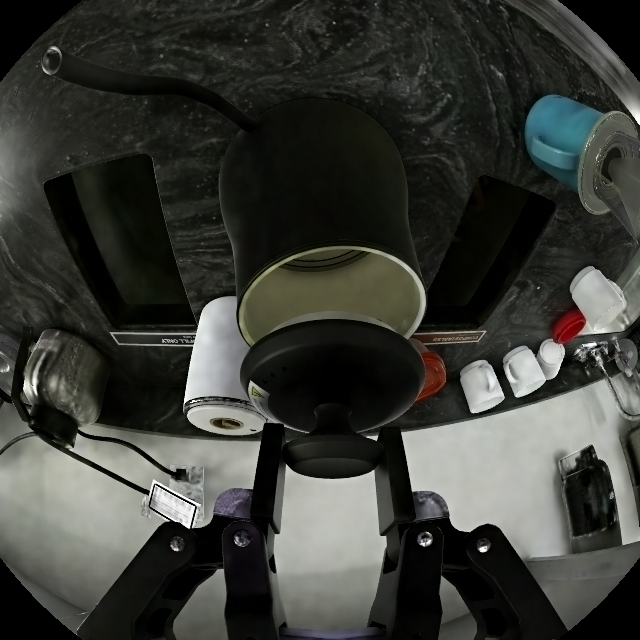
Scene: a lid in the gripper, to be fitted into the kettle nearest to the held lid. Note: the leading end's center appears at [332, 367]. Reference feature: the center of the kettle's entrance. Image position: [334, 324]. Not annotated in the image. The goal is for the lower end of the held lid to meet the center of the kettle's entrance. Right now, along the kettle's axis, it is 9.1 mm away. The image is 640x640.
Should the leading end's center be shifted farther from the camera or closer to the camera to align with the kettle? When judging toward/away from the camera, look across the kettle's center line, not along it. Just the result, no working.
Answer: Closer
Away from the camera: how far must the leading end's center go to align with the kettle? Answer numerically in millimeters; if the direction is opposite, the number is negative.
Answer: -19.1
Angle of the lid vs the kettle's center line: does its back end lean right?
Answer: No
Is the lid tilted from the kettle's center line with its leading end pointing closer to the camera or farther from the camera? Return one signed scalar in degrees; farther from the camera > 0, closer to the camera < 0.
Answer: 7
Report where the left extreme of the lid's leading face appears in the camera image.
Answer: [260, 370]
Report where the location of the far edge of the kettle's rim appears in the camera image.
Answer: [339, 369]
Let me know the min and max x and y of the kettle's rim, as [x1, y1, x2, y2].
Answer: [244, 250, 421, 369]
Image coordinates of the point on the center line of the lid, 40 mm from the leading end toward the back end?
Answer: [332, 450]
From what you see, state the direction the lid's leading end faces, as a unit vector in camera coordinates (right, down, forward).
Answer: [0.02, -0.68, 0.73]
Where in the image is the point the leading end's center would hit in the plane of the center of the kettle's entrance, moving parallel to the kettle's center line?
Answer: [330, 350]
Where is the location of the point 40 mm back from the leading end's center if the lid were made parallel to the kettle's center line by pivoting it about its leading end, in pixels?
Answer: [343, 453]
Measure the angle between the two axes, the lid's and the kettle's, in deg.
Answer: 9°
